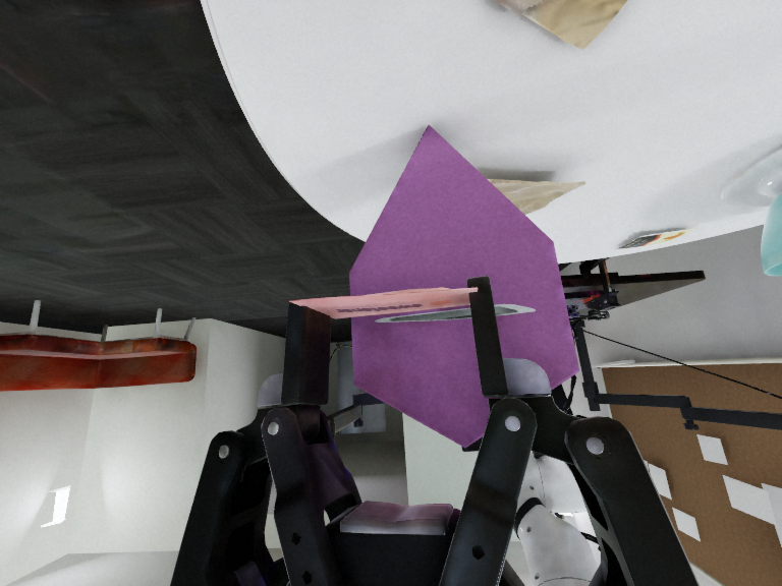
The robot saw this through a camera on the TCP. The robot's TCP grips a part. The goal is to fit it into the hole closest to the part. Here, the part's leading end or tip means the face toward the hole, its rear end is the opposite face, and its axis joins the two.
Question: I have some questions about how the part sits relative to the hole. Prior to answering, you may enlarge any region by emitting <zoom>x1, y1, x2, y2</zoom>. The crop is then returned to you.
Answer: <zoom>210, 130, 550, 470</zoom>
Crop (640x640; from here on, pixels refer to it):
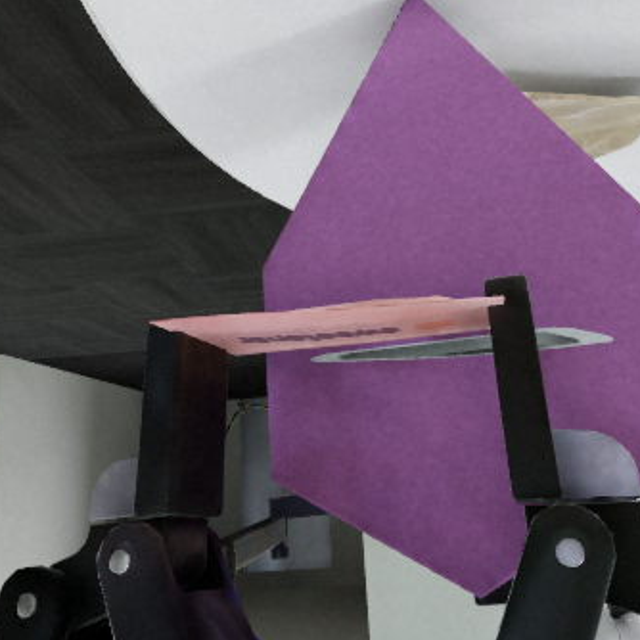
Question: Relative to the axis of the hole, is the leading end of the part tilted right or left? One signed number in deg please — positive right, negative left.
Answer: 0
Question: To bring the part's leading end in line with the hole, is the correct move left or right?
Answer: right
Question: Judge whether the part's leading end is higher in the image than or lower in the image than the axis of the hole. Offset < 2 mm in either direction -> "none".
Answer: lower
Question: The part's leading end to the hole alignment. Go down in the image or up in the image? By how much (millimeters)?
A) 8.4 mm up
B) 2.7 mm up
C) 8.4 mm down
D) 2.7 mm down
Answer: B
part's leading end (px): (359, 343)
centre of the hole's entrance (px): (452, 349)
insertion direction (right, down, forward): [0.26, 0.21, 0.94]
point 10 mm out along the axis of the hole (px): (449, 343)
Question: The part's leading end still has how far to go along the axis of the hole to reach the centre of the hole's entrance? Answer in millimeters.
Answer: Hard to tell from nearly end-on: probably 22 to 39 mm. A side view would settle it.
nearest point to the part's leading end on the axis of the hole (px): (440, 327)
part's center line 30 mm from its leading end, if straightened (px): (321, 316)
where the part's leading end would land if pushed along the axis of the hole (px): (386, 361)
